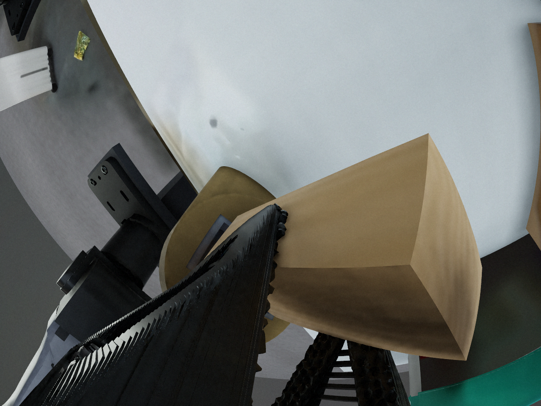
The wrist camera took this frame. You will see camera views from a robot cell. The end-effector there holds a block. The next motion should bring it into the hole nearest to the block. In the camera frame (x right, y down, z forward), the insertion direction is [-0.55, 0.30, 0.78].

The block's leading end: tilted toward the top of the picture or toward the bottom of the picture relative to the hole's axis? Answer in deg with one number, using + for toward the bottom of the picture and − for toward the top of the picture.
-5

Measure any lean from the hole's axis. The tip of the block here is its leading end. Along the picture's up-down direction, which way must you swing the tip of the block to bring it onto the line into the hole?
Downward

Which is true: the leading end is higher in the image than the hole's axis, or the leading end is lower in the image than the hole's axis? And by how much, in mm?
lower, 0.2 mm

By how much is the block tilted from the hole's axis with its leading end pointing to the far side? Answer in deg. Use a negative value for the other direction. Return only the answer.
4

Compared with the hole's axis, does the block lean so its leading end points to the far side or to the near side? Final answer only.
far side

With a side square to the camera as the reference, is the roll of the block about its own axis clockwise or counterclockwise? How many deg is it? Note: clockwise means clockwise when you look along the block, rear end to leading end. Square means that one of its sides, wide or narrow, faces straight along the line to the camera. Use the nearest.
clockwise, 32°

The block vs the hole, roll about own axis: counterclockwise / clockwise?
clockwise

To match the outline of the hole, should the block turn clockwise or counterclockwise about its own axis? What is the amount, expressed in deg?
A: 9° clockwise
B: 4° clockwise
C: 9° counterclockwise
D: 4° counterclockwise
D

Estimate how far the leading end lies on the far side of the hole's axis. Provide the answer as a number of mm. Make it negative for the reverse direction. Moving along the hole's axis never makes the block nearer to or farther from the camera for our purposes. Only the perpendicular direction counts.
-1.8

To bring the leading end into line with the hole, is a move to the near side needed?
no
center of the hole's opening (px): (246, 270)
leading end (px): (256, 269)
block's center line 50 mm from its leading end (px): (322, 272)
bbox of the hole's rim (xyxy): [194, 221, 288, 314]
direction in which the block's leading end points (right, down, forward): [-0.50, 0.21, 0.84]
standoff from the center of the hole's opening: 14.6 mm
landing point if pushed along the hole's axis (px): (243, 270)
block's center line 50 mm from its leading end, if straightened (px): (328, 258)
